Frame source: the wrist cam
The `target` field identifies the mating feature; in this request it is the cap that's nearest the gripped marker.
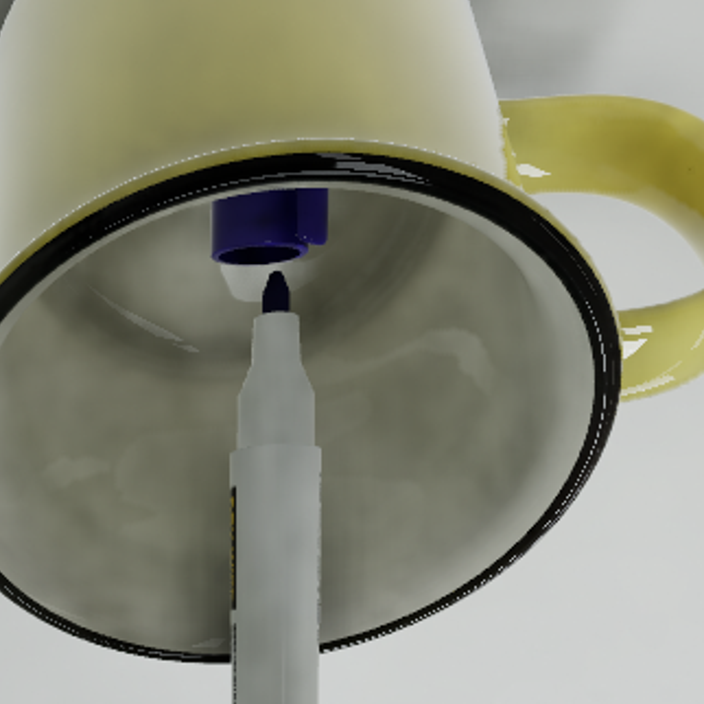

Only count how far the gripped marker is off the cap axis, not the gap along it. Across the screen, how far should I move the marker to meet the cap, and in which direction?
2.8 mm to the left
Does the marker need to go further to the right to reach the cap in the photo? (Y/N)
N
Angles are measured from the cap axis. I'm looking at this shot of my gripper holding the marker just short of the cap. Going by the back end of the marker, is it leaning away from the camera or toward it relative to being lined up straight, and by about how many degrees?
Toward the camera, 9°
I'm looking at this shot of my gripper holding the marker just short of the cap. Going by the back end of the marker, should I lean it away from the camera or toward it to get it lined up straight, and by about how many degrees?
Away from the camera, 9°
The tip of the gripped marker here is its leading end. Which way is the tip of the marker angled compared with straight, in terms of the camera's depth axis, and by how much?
Away from the camera, 9°
